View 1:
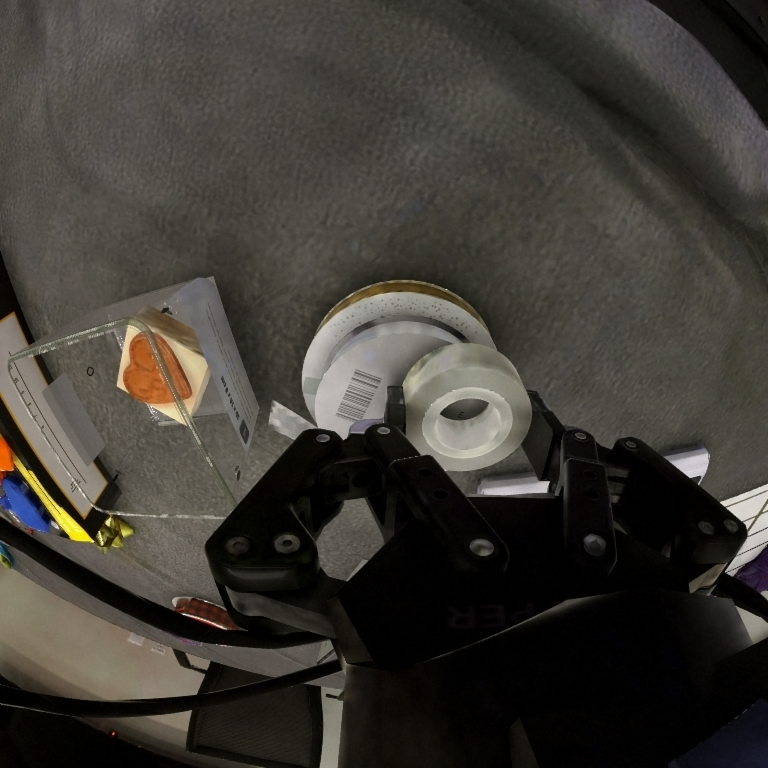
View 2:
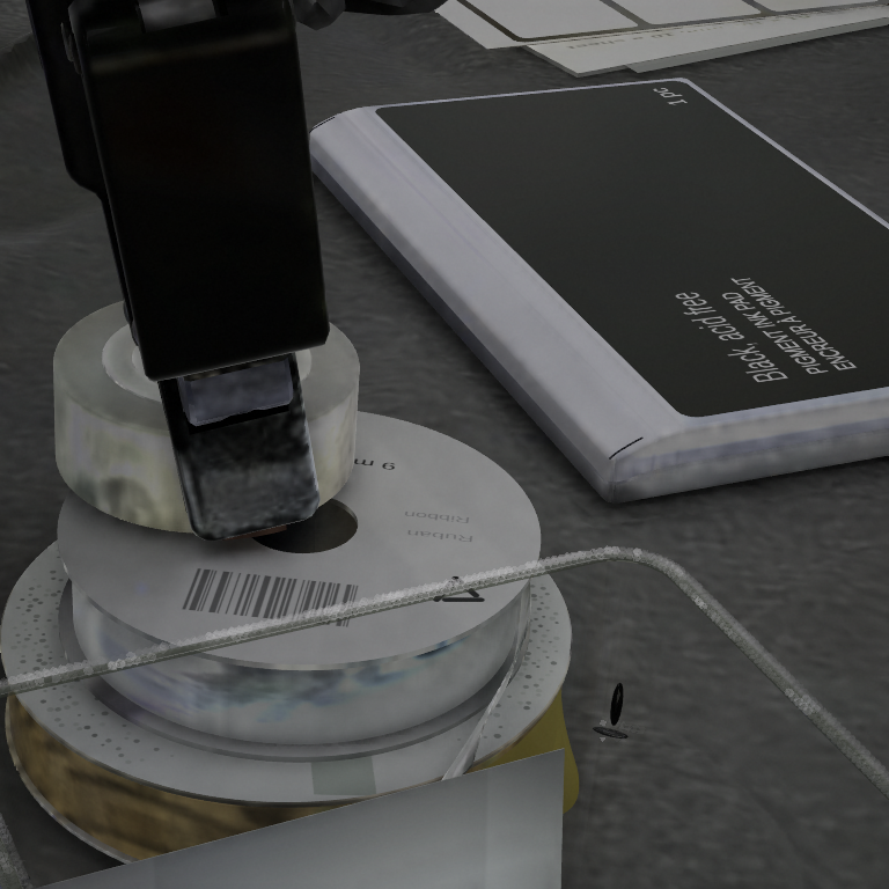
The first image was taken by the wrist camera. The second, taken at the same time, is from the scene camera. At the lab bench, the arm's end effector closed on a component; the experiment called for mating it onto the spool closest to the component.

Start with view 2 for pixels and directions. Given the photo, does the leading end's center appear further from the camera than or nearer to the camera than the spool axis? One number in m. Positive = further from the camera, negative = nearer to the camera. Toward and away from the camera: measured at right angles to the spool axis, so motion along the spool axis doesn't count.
+0.020
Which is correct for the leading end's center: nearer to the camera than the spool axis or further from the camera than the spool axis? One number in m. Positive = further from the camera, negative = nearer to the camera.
+0.020
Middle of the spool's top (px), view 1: x=405, y=416
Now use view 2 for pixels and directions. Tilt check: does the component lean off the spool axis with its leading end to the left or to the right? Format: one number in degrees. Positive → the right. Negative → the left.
-1
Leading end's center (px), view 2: x=207, y=456
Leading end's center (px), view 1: x=459, y=396
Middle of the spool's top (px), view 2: x=301, y=521
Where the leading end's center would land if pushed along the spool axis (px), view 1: x=459, y=395
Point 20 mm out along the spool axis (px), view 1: x=406, y=446
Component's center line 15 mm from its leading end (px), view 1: x=463, y=418
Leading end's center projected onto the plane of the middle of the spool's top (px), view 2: x=207, y=460
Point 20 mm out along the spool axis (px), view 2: x=304, y=420
